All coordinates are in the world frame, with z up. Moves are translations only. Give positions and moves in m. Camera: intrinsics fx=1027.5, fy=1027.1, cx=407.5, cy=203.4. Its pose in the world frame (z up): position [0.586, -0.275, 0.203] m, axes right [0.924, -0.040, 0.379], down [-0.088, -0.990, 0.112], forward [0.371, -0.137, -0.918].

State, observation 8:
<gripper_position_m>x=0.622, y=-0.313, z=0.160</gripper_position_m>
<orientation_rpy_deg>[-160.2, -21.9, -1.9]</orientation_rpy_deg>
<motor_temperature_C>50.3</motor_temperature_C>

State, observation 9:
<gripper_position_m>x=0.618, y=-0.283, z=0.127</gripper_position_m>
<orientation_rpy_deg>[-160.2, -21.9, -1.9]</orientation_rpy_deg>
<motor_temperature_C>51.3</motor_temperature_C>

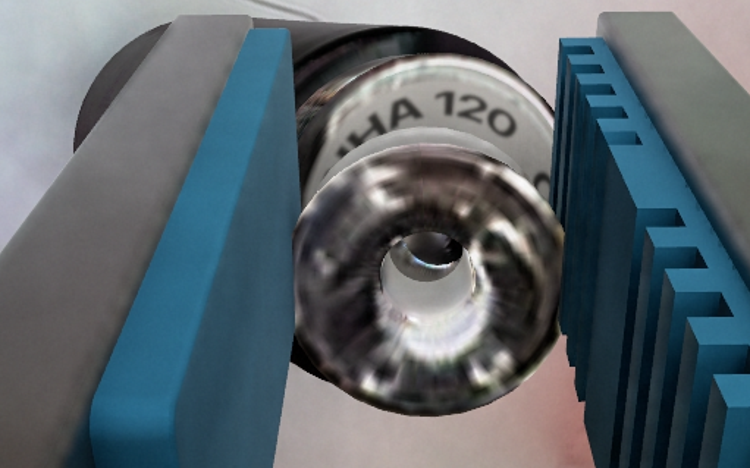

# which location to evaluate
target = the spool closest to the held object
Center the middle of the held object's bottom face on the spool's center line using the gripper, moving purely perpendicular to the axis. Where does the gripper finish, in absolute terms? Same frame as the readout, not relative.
x=0.623, y=-0.283, z=0.127
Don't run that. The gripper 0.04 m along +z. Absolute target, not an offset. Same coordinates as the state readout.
x=0.618, y=-0.283, z=0.167
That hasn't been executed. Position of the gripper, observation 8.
x=0.622, y=-0.313, z=0.160
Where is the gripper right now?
x=0.618, y=-0.283, z=0.127
